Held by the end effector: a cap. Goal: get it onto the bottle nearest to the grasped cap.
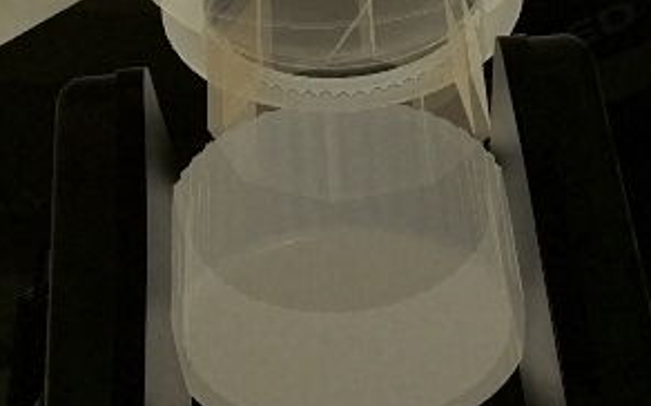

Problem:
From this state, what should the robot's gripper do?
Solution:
Swing the cap's back end 12° farther from the camera, pivoting on its leading end. Shift the cap 1.6 mm right and 5.1 mm closer to the camera. Then slide it straight on.
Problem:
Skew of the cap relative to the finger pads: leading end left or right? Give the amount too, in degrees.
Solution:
0°
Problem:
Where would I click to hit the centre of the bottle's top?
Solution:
x=351, y=131
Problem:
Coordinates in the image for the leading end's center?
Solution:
x=338, y=220
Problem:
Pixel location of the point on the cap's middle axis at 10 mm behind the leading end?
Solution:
x=345, y=315
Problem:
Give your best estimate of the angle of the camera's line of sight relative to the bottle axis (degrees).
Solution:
57°
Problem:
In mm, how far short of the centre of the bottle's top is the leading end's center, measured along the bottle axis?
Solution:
5.6 mm
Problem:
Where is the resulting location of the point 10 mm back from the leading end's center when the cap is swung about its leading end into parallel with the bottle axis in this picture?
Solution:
x=345, y=328
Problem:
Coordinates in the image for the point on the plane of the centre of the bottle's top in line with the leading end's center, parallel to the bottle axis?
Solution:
x=335, y=164
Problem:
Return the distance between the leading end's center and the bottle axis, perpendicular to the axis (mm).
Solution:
5.3 mm
